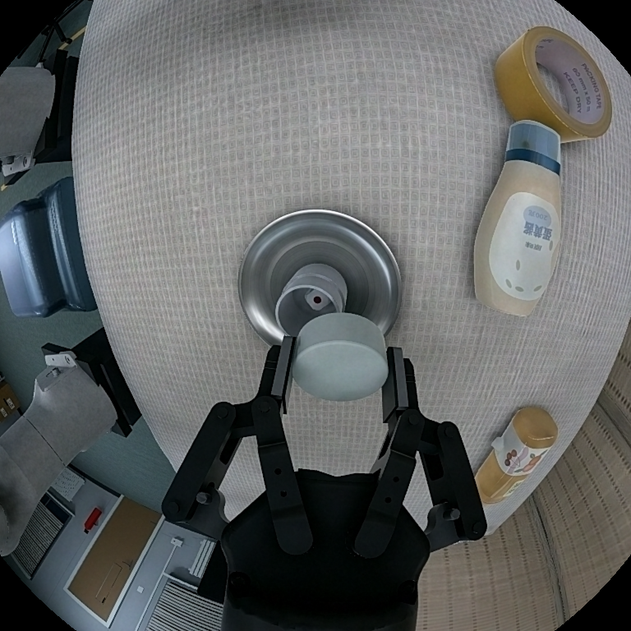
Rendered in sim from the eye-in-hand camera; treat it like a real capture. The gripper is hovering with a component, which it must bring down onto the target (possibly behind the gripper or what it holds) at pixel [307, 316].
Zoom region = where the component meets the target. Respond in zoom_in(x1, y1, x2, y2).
zoom_in(240, 200, 490, 450)
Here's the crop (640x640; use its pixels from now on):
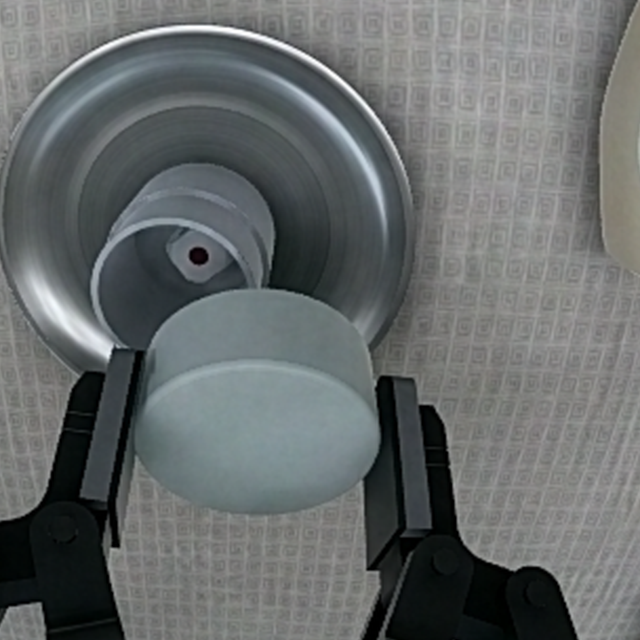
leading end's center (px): (258, 374)
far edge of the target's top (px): (154, 367)
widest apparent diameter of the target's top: 169 px
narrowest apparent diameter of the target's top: 149 px
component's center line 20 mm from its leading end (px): (256, 443)
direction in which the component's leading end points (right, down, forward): [0.09, -0.64, 0.76]
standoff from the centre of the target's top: 28.1 mm
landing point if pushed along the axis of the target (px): (266, 320)

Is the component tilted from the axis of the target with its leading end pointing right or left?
left

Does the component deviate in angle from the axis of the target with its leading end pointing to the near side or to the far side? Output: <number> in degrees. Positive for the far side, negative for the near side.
-14.0

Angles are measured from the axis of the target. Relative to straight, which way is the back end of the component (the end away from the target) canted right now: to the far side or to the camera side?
Far side
